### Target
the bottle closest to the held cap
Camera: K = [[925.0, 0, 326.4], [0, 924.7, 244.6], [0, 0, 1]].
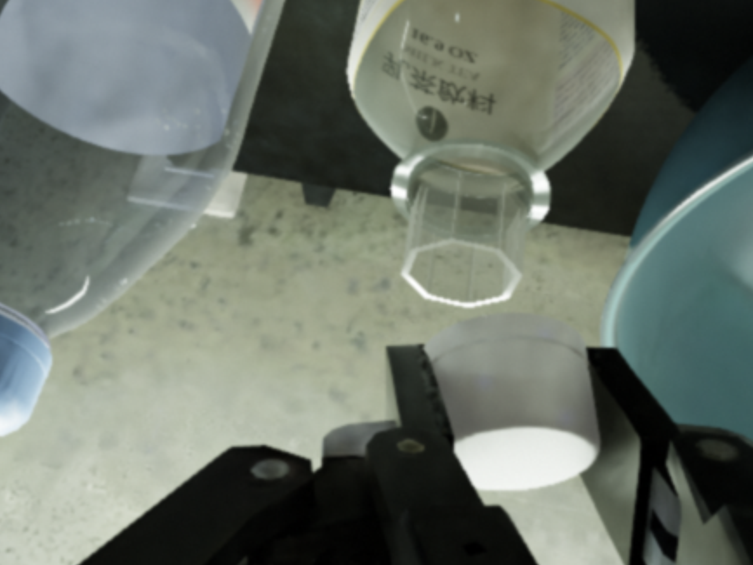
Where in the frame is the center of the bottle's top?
[460, 274]
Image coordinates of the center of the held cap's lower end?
[501, 355]
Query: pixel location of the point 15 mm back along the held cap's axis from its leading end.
[511, 433]
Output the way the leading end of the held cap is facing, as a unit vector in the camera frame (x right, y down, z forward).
[0.01, -0.80, 0.60]
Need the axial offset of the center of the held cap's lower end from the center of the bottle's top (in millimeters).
20 mm
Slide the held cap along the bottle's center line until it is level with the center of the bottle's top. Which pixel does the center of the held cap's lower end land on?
[508, 262]
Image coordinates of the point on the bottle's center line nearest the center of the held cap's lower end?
[450, 365]
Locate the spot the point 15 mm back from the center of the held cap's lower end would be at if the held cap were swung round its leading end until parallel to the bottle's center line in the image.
[495, 433]
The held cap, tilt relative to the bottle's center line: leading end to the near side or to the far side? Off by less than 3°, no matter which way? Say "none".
none
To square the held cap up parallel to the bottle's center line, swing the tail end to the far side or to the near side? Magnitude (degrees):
far side, 1.3°
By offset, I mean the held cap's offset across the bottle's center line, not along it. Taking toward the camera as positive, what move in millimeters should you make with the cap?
-6 mm
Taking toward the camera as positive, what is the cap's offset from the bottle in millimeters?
6 mm
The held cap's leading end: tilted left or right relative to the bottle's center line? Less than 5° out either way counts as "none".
left
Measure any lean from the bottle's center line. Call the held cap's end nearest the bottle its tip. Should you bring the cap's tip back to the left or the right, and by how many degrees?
The right, 9.7°
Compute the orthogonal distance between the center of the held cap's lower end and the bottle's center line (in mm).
11 mm
